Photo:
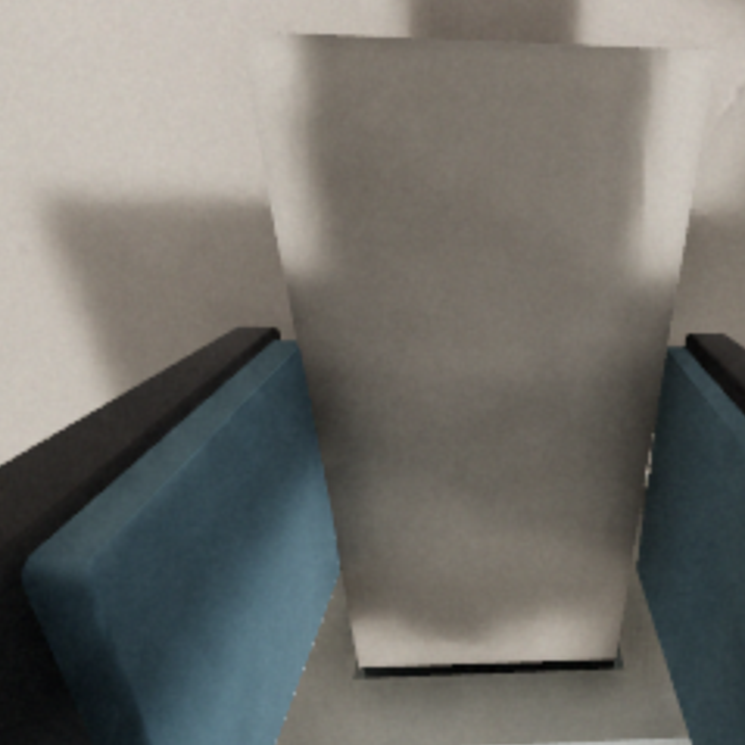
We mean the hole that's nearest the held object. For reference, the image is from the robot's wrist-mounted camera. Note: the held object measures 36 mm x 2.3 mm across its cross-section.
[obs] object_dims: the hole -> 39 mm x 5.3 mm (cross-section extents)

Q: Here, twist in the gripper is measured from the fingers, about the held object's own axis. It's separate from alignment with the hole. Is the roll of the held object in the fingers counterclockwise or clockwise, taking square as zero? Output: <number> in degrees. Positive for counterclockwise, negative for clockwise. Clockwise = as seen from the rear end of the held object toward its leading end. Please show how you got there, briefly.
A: Across its leading end, its midline runs from [360, 660] to [614, 652]
Square in the fingers, that would run from [361, 657] to [614, 655]
So it's rolled about 2° counterclockwise
Answer: 2

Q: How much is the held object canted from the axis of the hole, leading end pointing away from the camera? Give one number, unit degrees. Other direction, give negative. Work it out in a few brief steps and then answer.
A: Leading end at [489, 656]
50 mm back along its center line: [486, 317]
If it were straight, that would be at [479, 326]
The difference has a component of 10.1 px away from the camera
At about 4.34 px/mm, that's 10.1 / 4.34 = 2.3 mm
Its rear end leans asin(2.3 / 50) = 3° that way, so its leading end points towards the camera
Answer: -3

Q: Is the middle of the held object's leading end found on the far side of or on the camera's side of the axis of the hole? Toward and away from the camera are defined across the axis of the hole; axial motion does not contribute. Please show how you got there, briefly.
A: Leading end at [489, 656], hole at [490, 658]
Gap along the axis ≈ 3.0 mm
Pushed straight in, it lands at [489, 669]
Its miss has a component of 10.7 px towards the camera
Scale that way ≈ 5.77 px/mm
Offset = 10.7 / 5.77 = 1.9 mm
Answer: Camera's side

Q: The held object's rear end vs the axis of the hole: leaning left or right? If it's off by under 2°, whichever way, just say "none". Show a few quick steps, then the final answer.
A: Leading end at [489, 656]
50 mm back along its center line: [486, 317]
If it were straight, that would be at [479, 326]
The difference has a component of 7.6 px right
At about 10.52 px/mm, that's 7.6 / 10.52 = 0.7 mm
Its rear end leans asin(0.7 / 50) = 1° that way, so its leading end points left
Answer: none

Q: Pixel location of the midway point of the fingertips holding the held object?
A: [486, 466]

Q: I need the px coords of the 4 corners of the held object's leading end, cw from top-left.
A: [361, 654], [612, 646], [615, 658], [359, 667]
